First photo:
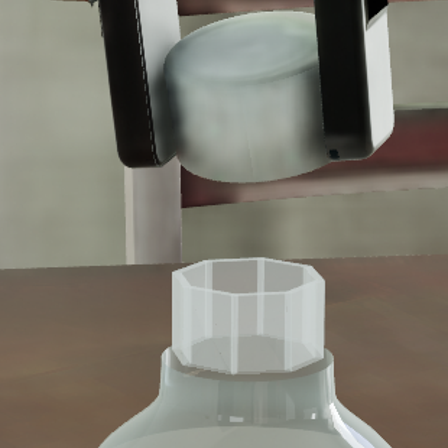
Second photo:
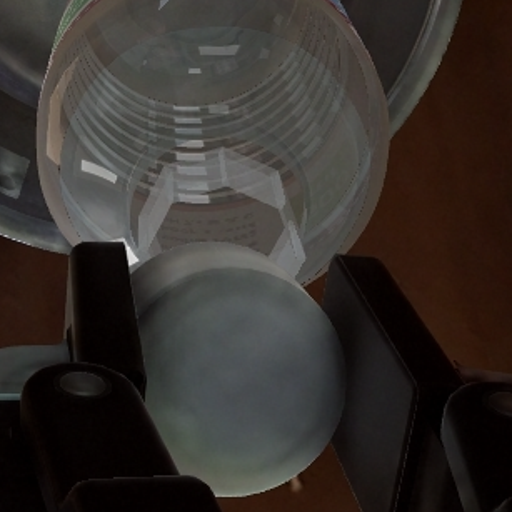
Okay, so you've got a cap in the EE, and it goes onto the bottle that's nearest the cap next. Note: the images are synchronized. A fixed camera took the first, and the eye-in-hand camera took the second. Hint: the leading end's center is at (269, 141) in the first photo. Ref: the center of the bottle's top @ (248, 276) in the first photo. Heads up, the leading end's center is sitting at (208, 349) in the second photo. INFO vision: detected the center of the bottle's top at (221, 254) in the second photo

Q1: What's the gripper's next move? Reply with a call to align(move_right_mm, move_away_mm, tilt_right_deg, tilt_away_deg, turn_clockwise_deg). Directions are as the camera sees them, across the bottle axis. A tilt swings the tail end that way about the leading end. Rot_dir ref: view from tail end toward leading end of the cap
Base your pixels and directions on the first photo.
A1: align(-3.2, -4.0, 9, 12, 0)

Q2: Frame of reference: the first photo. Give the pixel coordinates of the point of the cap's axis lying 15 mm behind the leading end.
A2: (255, 55)

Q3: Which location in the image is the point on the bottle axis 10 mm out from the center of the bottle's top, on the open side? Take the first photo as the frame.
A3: (248, 215)

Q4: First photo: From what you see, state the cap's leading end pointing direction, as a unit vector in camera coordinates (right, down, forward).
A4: [0.17, 0.88, 0.44]

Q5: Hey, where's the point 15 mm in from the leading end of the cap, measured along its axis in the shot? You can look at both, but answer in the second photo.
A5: (228, 382)

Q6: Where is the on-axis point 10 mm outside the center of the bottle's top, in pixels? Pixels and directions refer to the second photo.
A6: (224, 283)

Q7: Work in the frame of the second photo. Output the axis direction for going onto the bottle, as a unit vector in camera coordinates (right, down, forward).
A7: [0.13, -0.35, 0.93]

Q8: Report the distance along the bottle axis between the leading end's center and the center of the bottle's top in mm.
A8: 21.2 mm

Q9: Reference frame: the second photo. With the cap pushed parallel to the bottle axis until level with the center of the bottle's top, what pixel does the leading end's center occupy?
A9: (202, 280)

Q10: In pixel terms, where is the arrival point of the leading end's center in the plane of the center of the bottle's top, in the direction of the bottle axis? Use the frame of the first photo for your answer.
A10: (268, 270)
